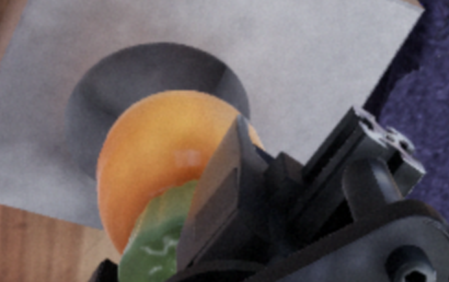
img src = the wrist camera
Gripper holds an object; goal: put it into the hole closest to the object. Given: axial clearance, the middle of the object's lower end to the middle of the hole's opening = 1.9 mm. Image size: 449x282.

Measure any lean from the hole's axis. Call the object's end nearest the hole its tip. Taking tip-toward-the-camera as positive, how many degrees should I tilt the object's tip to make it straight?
8 degrees
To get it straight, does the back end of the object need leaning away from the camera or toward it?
Away from the camera
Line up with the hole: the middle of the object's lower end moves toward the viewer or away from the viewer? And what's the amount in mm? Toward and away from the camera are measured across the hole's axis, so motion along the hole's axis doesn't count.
toward, 9.3 mm
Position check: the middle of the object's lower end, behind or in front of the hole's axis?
behind
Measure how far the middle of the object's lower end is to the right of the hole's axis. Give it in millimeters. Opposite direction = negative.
3.5
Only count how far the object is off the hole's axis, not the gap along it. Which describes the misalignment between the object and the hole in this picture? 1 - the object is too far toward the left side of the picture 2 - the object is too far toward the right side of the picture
2
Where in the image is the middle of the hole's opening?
[158, 123]
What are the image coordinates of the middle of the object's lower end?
[179, 157]
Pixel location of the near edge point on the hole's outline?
[146, 42]
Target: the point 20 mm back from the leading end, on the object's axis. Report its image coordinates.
[188, 207]
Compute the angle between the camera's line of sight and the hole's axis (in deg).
37°
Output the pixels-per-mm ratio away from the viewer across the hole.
3.5
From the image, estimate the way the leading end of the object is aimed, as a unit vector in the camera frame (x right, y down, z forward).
[-0.14, -0.29, 0.95]
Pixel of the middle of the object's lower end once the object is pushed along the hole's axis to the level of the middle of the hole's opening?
[178, 151]
